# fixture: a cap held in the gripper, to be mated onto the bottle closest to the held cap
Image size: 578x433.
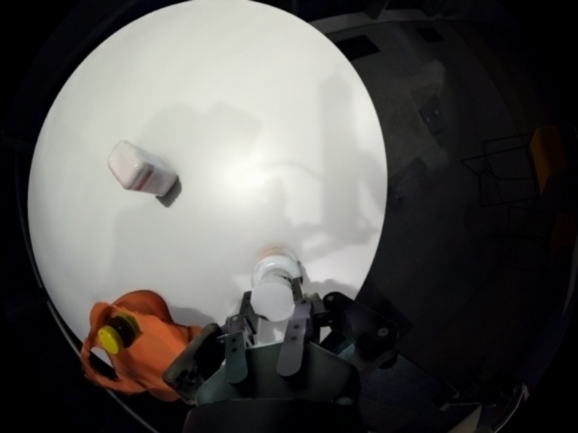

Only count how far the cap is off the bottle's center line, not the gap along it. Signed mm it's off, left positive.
3 mm

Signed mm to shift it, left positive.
-3 mm

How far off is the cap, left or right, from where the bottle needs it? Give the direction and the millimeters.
3 mm left

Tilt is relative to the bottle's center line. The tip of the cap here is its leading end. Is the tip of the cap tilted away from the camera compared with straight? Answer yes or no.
no

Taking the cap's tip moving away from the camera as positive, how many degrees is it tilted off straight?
-9°

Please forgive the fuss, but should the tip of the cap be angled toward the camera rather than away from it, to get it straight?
No
